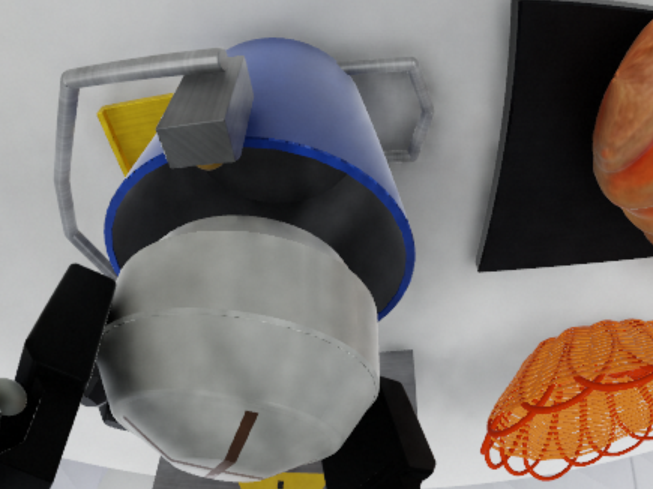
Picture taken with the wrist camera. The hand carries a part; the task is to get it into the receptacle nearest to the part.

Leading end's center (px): (249, 285)
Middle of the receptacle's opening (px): (255, 272)
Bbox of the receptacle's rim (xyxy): [111, 147, 406, 348]
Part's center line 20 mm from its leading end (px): (233, 385)
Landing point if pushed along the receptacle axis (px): (255, 246)
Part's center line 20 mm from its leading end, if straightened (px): (232, 384)

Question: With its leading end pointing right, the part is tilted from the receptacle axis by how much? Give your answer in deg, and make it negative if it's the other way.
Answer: 0

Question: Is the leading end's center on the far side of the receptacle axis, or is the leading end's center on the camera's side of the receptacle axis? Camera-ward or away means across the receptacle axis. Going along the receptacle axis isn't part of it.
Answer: Camera's side

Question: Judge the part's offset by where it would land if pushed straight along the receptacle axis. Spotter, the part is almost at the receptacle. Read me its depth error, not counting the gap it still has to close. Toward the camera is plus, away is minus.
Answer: +7.7 mm

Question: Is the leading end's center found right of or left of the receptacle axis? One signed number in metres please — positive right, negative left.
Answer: -0.0008

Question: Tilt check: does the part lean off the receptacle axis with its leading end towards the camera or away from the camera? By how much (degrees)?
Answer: 1° towards
